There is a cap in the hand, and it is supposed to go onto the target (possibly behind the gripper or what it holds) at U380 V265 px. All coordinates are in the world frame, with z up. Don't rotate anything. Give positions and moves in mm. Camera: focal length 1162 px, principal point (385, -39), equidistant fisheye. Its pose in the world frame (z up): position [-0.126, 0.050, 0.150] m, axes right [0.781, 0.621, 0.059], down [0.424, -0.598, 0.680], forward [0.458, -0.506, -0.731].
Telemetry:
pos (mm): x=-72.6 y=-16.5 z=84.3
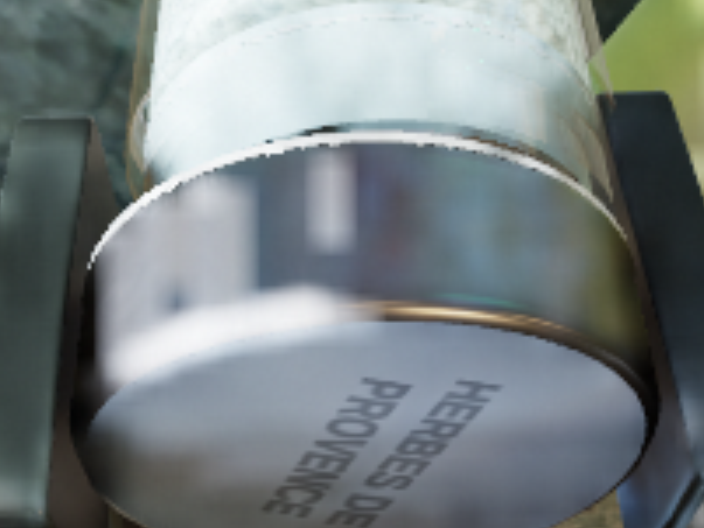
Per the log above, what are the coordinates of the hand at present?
x=-72.6 y=-16.5 z=84.3

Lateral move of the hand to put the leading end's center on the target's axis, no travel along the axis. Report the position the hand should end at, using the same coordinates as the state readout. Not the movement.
x=-71.2 y=-15.1 z=84.3
